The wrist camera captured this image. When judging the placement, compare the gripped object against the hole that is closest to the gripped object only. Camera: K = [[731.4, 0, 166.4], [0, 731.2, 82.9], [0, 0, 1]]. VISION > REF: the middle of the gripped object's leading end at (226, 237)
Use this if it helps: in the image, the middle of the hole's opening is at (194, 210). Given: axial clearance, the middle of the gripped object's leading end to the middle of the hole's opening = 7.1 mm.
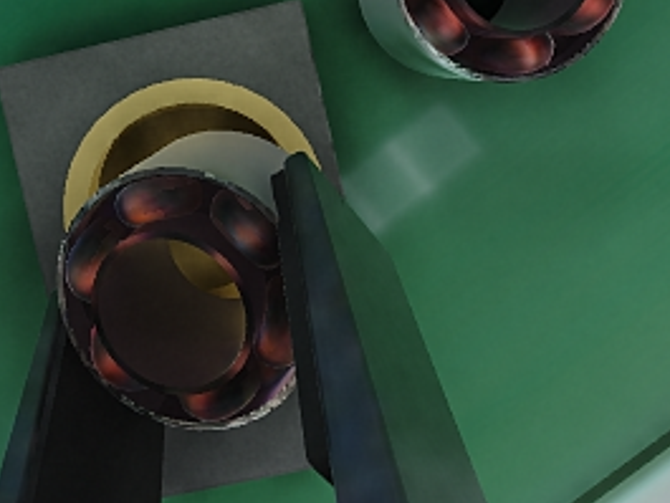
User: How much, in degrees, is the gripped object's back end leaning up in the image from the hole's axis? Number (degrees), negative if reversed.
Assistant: -5
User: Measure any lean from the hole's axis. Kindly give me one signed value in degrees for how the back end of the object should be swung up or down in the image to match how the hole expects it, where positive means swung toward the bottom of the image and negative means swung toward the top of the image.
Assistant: -5°
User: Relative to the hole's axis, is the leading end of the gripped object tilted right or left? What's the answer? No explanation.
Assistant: Right
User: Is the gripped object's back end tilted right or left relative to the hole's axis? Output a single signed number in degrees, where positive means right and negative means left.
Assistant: -16
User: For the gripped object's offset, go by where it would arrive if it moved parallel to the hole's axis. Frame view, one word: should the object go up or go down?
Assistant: up
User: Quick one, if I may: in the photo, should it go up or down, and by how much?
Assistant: Up, 4.2 mm
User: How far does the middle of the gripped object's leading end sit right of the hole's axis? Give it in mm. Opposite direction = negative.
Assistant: 6.7
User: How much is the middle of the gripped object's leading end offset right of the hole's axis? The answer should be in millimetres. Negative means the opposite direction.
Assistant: 6.7
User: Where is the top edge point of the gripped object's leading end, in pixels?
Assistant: (224, 129)
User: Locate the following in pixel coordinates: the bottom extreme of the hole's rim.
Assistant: (194, 316)
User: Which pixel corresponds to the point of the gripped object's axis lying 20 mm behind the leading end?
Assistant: (199, 274)
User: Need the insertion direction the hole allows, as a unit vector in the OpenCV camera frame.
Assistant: [0.04, -0.04, 1.00]
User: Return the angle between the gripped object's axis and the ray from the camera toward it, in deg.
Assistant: 24
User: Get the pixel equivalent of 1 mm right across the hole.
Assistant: 4.6
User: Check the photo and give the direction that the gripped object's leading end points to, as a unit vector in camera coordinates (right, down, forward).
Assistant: [0.32, -0.13, 0.94]
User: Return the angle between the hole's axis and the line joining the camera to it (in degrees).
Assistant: 12
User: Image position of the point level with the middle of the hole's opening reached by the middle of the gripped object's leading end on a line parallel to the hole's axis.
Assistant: (225, 229)
